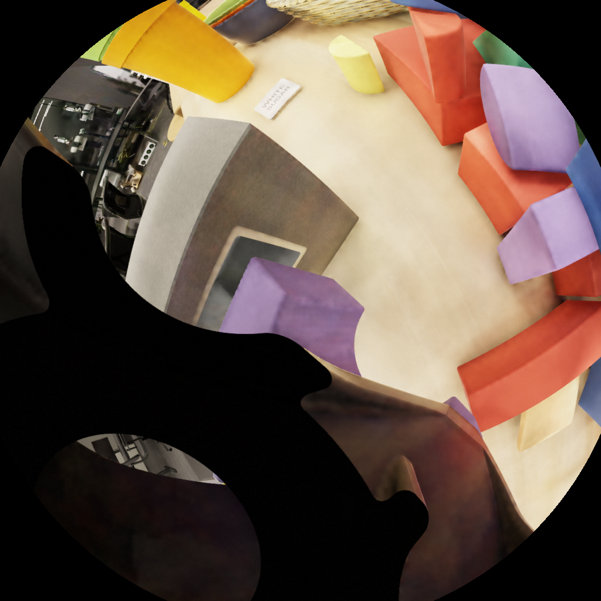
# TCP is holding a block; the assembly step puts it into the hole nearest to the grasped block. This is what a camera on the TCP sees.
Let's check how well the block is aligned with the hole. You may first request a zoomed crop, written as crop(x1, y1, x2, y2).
crop(130, 180, 360, 410)
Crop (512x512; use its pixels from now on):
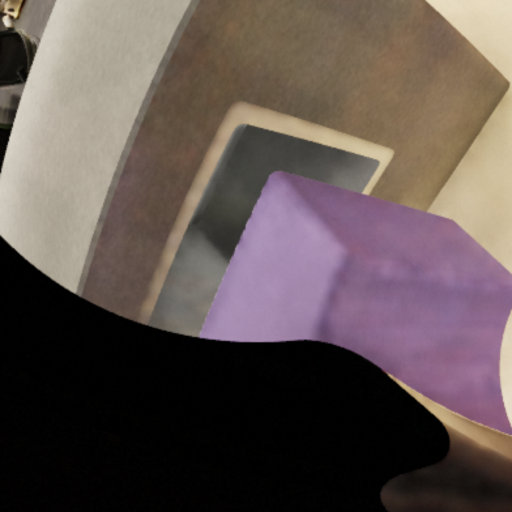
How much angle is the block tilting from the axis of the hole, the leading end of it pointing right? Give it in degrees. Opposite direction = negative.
8
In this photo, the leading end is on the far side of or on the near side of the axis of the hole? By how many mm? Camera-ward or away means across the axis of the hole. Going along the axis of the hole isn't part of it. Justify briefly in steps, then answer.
Leading end at (316, 302), hole at (264, 247)
Gap along the axis ≈ 15.0 mm
Pushed straight in, it lands at (260, 244)
Its miss has a component of 4.9 px to the near side
Scale that way ≈ 3.2 px/mm
Offset = 4.9 / 3.2 = 1.5 mm
So: near side, 1.5 mm
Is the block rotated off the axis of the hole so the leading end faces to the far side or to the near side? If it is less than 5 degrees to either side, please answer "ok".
far side
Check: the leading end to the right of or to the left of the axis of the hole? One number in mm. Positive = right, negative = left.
-0.2
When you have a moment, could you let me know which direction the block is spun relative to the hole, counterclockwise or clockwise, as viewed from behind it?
Counterclockwise
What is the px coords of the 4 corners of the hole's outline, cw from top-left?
(237, 122), (382, 160), (283, 322), (137, 348)
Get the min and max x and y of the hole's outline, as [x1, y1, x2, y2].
[137, 122, 382, 348]
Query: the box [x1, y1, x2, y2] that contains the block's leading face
[174, 164, 453, 391]
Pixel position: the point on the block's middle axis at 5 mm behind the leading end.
(330, 323)
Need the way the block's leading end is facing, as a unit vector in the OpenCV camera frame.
[-0.52, -0.60, 0.61]
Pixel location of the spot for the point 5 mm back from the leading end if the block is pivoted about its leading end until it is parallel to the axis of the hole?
(336, 323)
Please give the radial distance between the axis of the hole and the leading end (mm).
1.5 mm
